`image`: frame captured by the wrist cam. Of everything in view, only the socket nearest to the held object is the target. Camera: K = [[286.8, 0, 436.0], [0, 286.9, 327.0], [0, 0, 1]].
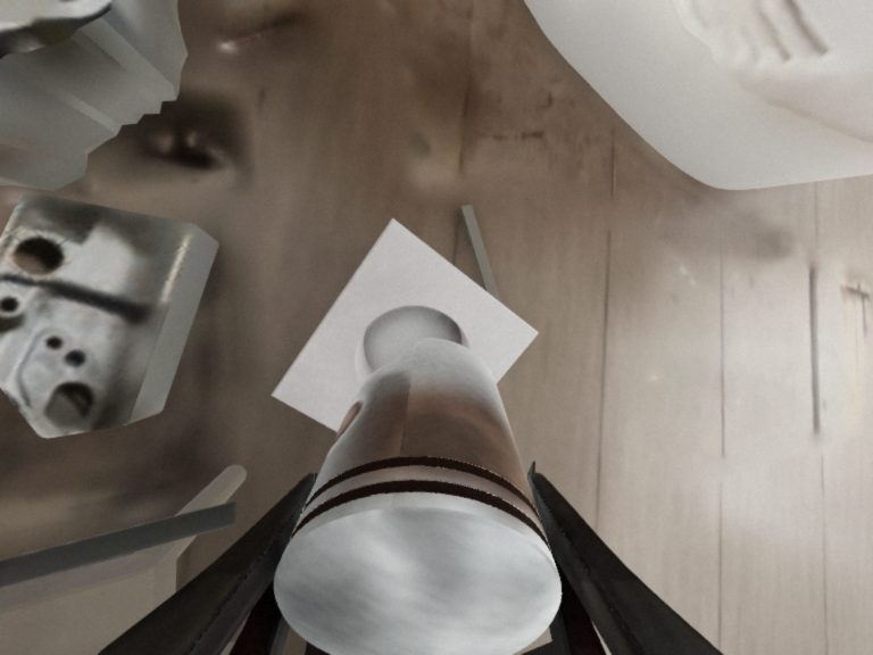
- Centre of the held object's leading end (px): (428, 400)
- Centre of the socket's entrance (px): (413, 362)
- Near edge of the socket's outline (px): (409, 305)
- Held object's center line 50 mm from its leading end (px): (423, 501)
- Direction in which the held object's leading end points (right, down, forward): [0.01, -0.38, 0.92]
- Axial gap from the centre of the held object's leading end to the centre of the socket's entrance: 37.3 mm
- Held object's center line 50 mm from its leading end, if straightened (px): (438, 483)
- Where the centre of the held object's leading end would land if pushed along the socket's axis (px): (424, 369)

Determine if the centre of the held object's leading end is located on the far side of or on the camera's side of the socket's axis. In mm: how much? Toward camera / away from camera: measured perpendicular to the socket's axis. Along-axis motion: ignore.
Far side, 4.5 mm

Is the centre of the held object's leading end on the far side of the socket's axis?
Yes

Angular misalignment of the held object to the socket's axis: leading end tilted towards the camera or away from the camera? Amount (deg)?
Towards, 7.8°
